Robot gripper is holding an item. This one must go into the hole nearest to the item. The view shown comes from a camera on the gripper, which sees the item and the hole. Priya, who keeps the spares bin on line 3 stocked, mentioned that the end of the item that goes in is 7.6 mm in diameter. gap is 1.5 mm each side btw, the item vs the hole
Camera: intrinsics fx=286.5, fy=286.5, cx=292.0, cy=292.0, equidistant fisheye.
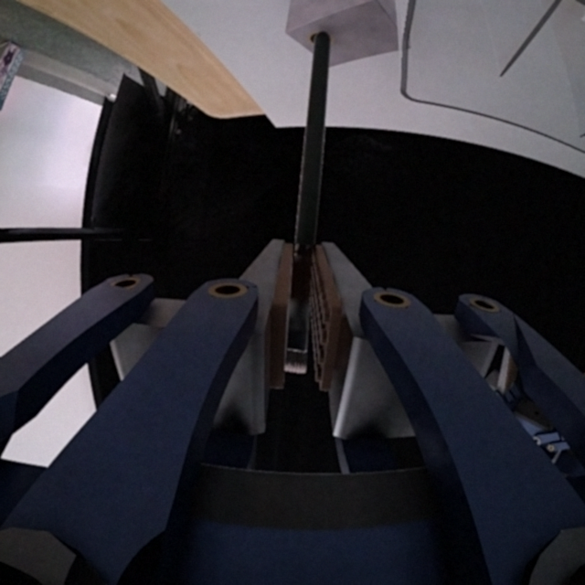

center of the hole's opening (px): (321, 39)
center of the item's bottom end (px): (323, 32)
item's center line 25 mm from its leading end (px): (320, 69)
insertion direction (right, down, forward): [0.09, -0.98, -0.16]
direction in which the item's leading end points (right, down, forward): [0.09, -0.99, -0.12]
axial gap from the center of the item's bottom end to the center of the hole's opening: 1.5 mm
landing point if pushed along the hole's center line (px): (323, 30)
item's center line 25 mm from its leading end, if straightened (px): (320, 71)
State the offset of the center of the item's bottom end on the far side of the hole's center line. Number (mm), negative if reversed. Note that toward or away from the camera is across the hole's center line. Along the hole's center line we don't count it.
-7.5
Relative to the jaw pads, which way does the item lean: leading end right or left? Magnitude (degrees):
1.9° right
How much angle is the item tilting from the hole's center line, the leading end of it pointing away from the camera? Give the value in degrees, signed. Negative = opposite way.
+2.5
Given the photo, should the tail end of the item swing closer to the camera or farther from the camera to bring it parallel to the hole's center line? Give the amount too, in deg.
2.5° farther
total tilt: 2.5°
